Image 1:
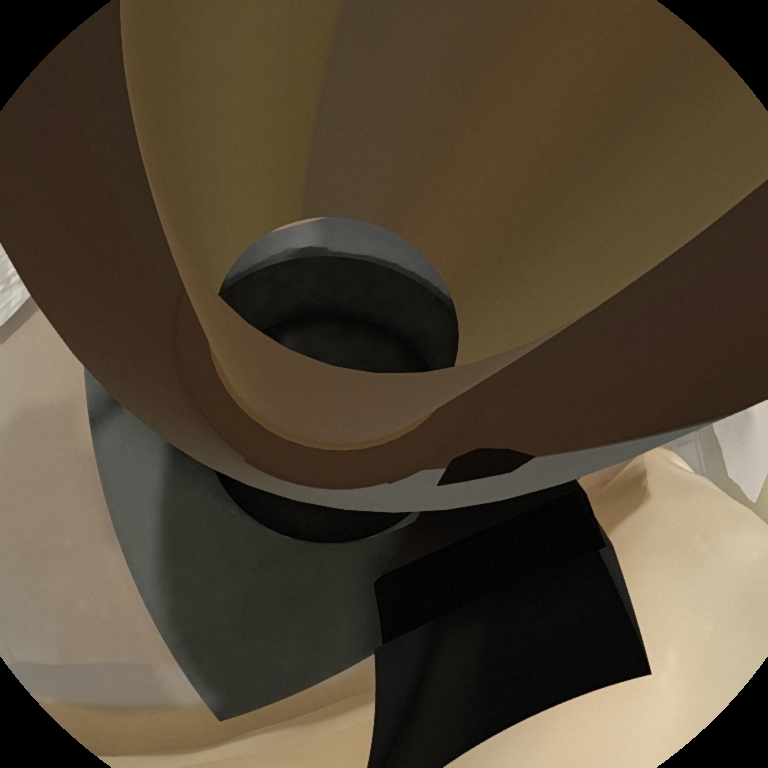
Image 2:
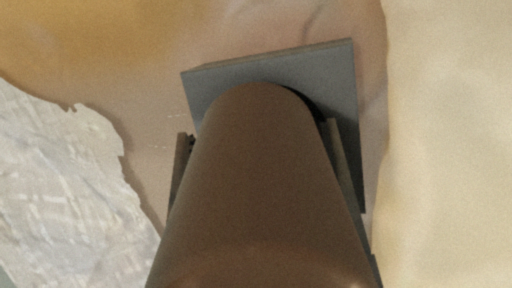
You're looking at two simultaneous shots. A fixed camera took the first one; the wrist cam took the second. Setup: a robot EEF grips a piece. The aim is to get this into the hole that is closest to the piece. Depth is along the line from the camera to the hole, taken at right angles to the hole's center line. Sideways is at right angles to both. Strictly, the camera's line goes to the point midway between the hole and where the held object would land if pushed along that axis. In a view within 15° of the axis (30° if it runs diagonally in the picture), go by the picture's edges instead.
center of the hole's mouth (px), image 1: (330, 365)
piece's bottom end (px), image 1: (341, 312)
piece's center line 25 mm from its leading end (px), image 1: (379, 205)
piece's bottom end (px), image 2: (258, 138)
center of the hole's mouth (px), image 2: (271, 140)
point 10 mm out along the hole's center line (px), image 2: (267, 147)
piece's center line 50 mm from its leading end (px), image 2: (258, 194)
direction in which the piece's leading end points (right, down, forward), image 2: [0.00, -0.40, 0.92]
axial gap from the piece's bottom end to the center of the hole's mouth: 6.7 mm
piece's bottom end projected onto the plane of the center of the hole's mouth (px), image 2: (261, 133)
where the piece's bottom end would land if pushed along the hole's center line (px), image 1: (339, 336)
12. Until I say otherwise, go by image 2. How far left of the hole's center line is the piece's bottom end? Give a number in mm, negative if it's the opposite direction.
6.4
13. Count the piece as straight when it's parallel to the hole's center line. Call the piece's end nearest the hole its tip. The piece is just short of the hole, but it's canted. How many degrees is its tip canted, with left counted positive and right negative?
+12.9°
